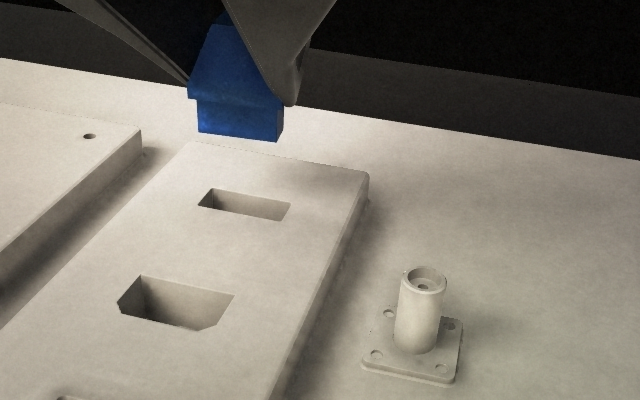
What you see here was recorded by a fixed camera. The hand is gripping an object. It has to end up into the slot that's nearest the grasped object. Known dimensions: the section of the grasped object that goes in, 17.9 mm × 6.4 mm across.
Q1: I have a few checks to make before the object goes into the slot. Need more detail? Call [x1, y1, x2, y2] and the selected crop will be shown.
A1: [150, 10, 420, 280]
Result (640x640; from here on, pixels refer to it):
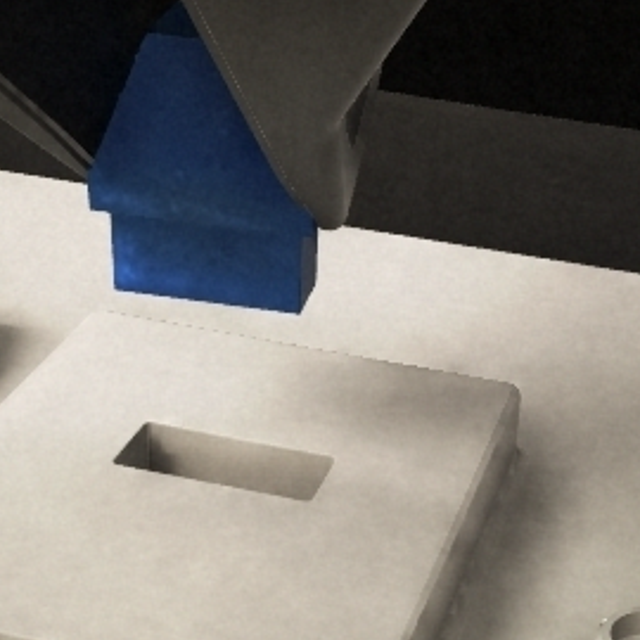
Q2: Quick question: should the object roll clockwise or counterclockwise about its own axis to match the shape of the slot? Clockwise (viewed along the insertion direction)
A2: clockwise
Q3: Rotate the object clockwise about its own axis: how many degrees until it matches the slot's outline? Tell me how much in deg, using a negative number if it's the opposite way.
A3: +5
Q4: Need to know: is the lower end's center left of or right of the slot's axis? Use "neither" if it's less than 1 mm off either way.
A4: neither
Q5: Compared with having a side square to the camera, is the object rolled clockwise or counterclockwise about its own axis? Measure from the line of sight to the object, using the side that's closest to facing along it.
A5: clockwise
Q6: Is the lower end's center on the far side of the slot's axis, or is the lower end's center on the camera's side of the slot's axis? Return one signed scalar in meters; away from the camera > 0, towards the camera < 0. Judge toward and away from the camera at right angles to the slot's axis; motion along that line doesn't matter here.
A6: +0.002
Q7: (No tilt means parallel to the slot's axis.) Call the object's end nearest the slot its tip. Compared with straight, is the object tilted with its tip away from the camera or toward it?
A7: It's tilted with its tip away from the camera.
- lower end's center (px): (216, 286)
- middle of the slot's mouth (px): (225, 459)
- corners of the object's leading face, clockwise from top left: (135, 259), (316, 283), (301, 315), (114, 290)
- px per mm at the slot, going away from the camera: 5.4
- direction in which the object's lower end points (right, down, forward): [-0.05, 0.83, 0.56]
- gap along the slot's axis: 0.018 m
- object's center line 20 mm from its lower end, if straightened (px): (213, 79)
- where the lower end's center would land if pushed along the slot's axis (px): (218, 450)
